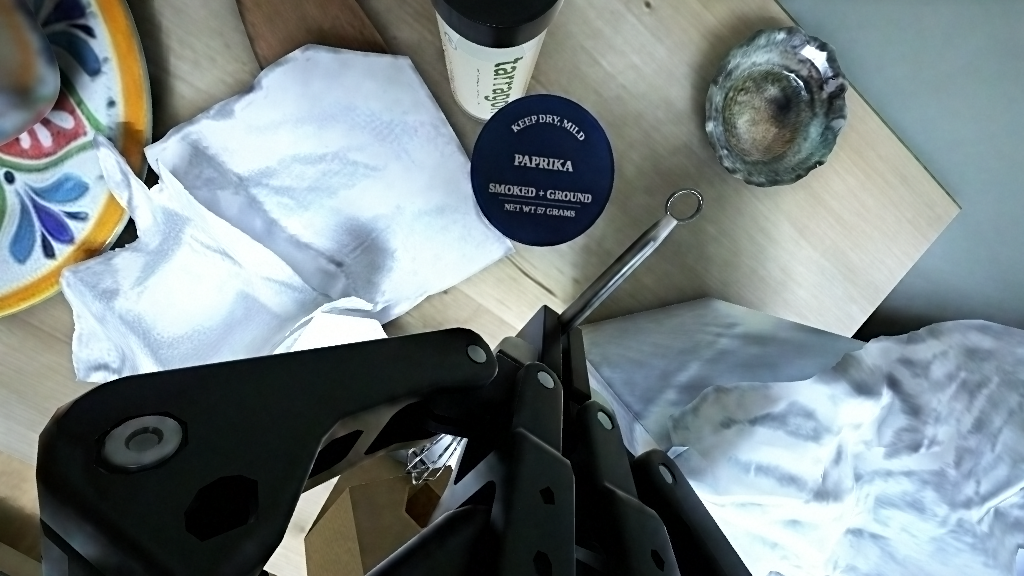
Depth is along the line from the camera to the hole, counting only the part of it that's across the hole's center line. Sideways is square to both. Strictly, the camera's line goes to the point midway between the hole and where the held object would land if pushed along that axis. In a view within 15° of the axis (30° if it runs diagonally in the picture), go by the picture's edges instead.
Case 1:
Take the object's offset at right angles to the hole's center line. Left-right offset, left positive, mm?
14.5 mm
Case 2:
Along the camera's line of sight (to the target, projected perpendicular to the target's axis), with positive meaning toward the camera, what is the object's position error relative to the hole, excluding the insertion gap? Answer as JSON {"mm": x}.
{"mm": -1.5}
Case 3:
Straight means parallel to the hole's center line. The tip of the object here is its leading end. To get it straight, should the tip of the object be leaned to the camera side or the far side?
Lean it 9° to the camera side.
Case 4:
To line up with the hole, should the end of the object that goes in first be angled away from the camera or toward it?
toward
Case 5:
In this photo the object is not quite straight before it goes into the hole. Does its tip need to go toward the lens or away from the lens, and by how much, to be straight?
Toward the lens, 9°
